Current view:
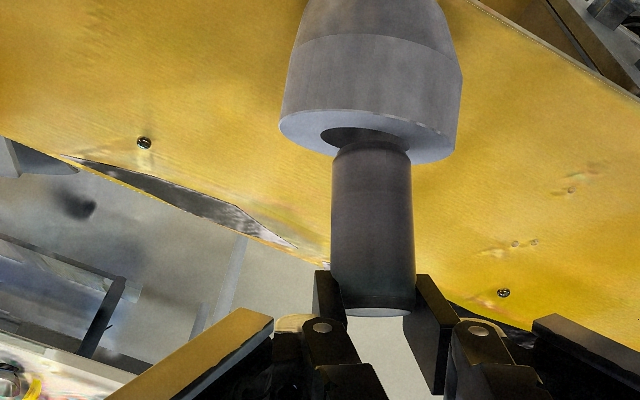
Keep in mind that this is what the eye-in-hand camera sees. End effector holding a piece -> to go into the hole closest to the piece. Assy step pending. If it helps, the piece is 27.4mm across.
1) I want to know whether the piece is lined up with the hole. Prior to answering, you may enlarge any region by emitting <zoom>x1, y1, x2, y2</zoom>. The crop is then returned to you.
<zoom>190, 80, 510, 400</zoom>
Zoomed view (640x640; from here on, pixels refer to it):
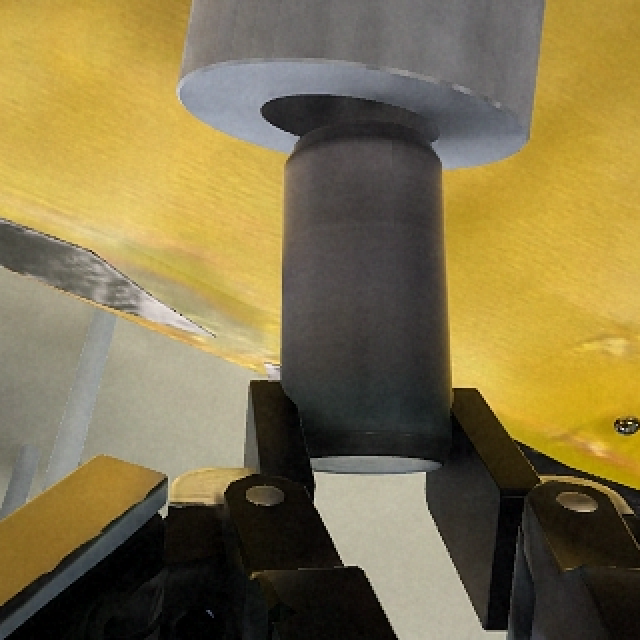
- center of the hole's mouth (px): [349, 124]
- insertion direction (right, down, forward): [0.15, -0.98, 0.15]
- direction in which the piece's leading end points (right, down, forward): [0.02, -0.94, 0.33]
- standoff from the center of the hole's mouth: 5.0 mm
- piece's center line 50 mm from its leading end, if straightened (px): [320, 438]
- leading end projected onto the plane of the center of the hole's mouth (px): [365, 122]
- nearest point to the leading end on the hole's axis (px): [345, 151]
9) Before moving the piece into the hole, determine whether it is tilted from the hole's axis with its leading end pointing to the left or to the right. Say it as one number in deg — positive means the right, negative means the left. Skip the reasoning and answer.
-8
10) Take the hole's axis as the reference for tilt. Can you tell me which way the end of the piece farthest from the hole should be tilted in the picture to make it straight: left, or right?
Left
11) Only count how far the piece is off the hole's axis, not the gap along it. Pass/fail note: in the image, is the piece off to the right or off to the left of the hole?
Off to the right
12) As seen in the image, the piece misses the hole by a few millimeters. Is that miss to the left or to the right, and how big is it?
To the right, 2.8 mm
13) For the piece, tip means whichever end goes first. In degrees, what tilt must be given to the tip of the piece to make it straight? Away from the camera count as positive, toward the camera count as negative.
-10°
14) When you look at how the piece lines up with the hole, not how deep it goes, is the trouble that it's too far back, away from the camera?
No
